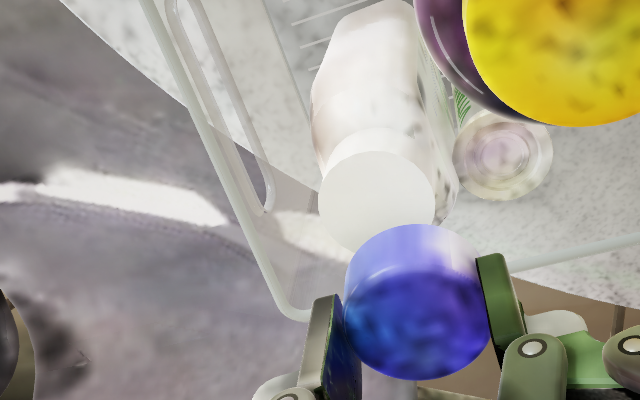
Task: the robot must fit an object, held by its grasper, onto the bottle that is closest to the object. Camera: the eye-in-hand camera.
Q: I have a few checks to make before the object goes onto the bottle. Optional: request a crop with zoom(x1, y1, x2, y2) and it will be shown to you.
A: zoom(250, 80, 570, 400)
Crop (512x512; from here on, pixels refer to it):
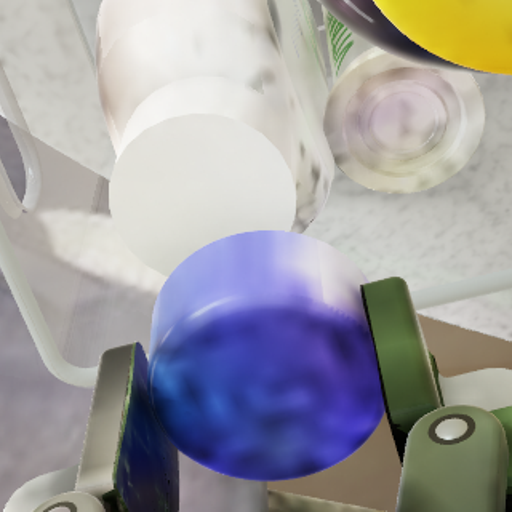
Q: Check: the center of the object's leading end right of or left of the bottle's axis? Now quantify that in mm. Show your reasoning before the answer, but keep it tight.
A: Leading end at (264, 326), bottle at (202, 202)
Gap along the axis ≈ 29.4 mm
Pushed straight on, it lands at (263, 237)
Its miss has a component of 61.3 px right
Scale that way ≈ 5.35 px/mm
Offset = 61.3 / 5.35 = 11.5 mm
Answer: 11.5 mm right
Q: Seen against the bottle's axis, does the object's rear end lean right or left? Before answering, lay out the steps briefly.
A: Leading end at (264, 326)
10 mm back along its center line: (267, 366)
If it were straight, that would be at (265, 361)
The difference has a component of 2.4 px right
At about 6.27 px/mm, that's 2.4 / 6.27 = 0.4 mm
Its rear end leans asin(0.4 / 10) = 2° that way, so its leading end points left
Answer: Right
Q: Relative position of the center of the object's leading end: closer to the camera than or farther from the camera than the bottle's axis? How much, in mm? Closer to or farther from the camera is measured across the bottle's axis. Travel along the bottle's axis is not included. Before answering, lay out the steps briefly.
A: Leading end at (264, 326), bottle at (202, 202)
Gap along the axis ≈ 29.4 mm
Pushed straight on, it lands at (263, 237)
Its miss has a component of 34.0 px farther from the camera
Scale that way ≈ 4.64 px/mm
Offset = 34.0 / 4.64 = 7.3 mm
Answer: 7.3 mm farther
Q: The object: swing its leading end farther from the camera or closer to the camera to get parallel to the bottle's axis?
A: Farther
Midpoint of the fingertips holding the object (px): (268, 354)
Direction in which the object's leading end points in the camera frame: [0.06, -0.55, 0.83]
